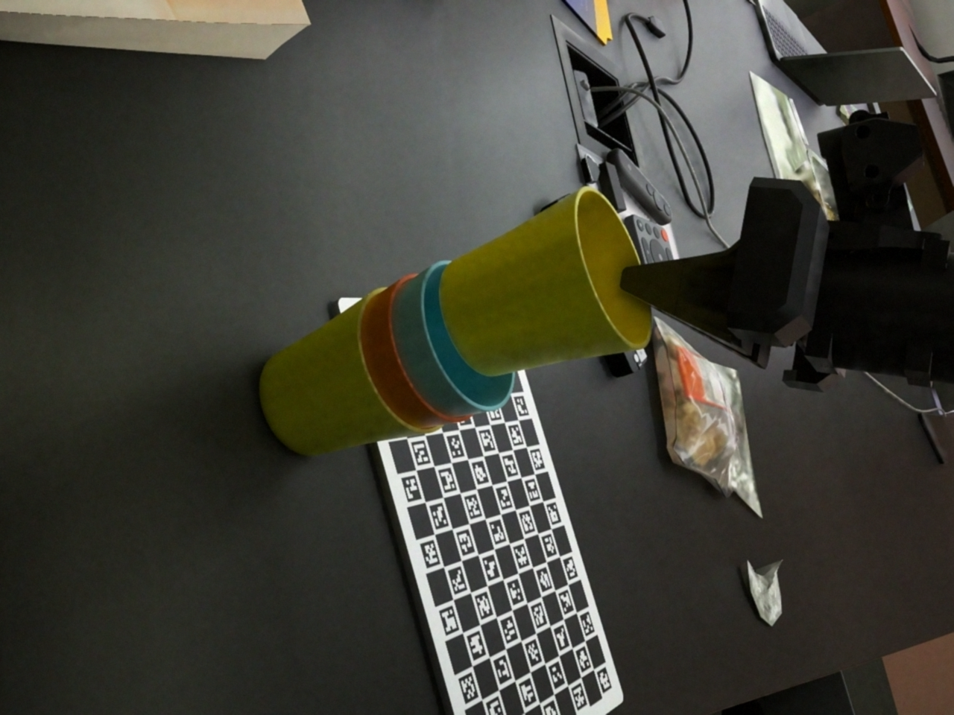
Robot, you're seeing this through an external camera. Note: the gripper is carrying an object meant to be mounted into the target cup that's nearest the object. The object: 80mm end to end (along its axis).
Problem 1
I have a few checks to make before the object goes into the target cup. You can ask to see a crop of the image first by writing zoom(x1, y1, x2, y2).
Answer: zoom(340, 210, 660, 530)
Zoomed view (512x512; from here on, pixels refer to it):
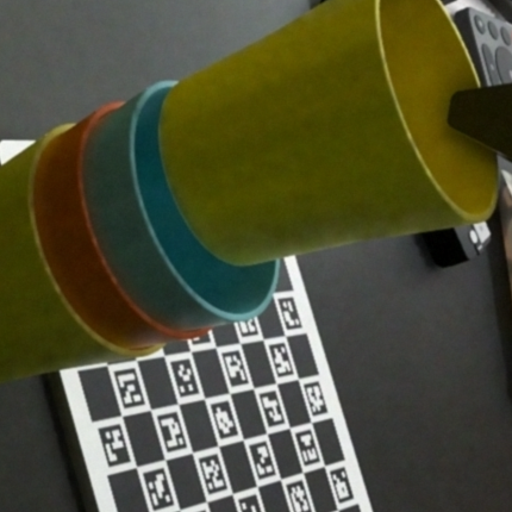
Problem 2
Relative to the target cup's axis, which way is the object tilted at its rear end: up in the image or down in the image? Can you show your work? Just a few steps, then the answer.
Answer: Leading end at [205, 176]
50 mm back along its center line: [348, 125]
If it were straight, that would be at [342, 120]
The difference has a component of 6.4 px down in the image
At about 3.4 px/mm, that's 6.4 / 3.4 = 1.9 mm
Its rear end leans asin(1.9 / 50) = 2° that way, so its leading end points up in the image
Final answer: Down
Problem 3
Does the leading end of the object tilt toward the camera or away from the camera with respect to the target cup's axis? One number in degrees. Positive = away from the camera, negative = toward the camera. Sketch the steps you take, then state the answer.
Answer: If it were straight, the object would be seen about 61° from end-on
It's seen about 64° from end-on
Its rear end leans 64 - 61 = 3° away from the camera, so its leading end points toward the camera
Final answer: -3
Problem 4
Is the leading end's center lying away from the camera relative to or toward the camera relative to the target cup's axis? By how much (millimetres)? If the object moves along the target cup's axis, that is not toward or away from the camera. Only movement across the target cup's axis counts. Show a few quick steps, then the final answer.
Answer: Leading end at [205, 176], target cup at [208, 199]
Gap along the axis ≈ 3.2 mm
Pushed straight in, it lands at [197, 180]
Its miss has a component of 3.2 px toward the camera
Scale that way ≈ 1.6 px/mm
Offset = 3.2 / 1.6 = 2.0 mm
Final answer: Toward, 2.0 mm
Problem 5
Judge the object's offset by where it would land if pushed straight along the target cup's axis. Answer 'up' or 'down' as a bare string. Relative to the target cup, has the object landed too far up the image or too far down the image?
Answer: up
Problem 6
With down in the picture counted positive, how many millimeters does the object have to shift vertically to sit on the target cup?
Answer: 6.8 mm
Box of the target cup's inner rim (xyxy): [134, 87, 276, 313]
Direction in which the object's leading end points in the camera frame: [-0.85, 0.29, 0.44]
